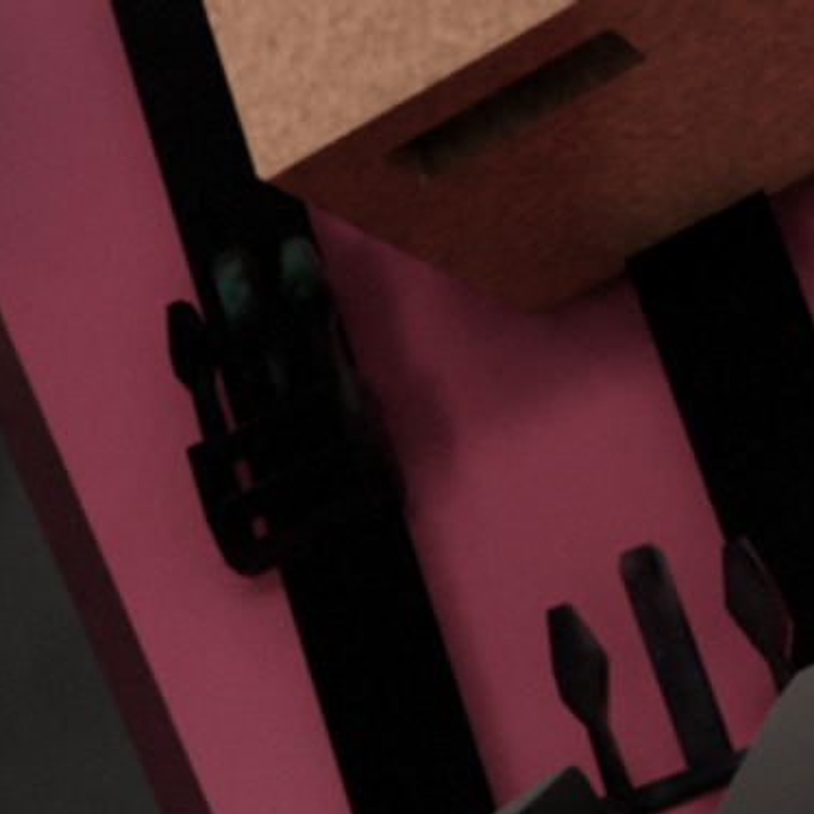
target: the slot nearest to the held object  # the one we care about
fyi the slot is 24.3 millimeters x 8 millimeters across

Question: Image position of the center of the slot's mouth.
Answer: [512, 108]
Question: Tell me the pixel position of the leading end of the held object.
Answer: [638, 551]
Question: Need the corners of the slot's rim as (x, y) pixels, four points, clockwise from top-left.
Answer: [377, 158], [609, 26], [648, 58], [423, 184]
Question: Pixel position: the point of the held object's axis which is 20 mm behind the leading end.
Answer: [711, 760]
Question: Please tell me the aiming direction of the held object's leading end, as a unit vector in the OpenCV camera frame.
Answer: [-0.32, -0.91, 0.26]
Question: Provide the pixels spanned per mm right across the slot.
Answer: 11.2
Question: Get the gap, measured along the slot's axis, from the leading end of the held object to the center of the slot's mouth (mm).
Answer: 39.7 mm
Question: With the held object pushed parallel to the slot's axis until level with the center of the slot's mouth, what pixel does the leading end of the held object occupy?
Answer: [505, 165]
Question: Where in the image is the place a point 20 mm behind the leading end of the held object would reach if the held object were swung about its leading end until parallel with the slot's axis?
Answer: [710, 761]
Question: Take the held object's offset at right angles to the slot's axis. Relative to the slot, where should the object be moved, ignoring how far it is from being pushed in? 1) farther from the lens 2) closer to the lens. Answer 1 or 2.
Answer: 2
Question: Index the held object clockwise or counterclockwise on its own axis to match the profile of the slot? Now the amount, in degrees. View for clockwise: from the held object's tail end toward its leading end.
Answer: Counterclockwise, 16.9°
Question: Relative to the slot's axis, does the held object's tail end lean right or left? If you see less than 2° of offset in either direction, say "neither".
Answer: neither
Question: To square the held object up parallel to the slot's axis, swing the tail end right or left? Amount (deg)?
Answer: Left, 0.4°
